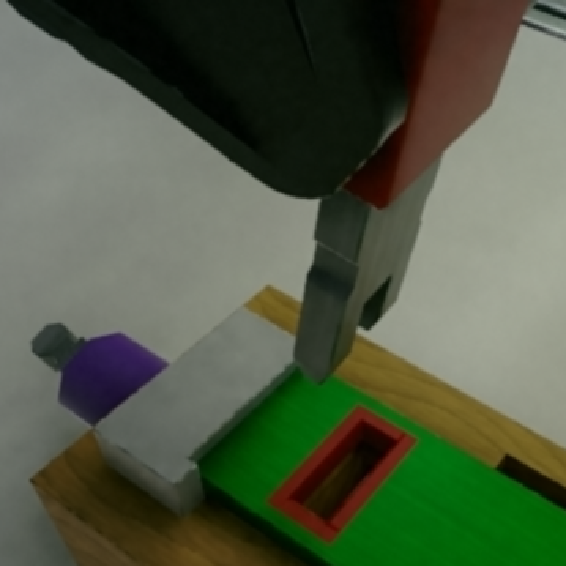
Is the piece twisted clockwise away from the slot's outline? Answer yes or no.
No
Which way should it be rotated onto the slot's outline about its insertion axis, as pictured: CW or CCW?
CW
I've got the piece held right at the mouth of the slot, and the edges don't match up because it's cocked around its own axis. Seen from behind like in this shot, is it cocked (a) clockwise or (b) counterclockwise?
b
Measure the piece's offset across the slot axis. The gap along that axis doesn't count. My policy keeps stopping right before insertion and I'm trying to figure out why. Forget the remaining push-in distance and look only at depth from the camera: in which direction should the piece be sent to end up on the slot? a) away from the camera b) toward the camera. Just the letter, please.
a
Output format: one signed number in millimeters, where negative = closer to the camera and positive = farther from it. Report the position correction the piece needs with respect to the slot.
1.5
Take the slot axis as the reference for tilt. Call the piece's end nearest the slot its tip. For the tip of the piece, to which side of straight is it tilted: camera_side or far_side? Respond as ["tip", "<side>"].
["tip", "far_side"]
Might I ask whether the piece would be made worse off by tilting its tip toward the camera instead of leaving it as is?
No
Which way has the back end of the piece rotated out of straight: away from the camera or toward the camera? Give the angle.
Toward the camera, 3°
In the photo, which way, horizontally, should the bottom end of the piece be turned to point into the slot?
Right
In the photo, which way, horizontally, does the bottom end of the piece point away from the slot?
Left
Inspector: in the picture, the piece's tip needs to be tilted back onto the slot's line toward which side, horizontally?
Right
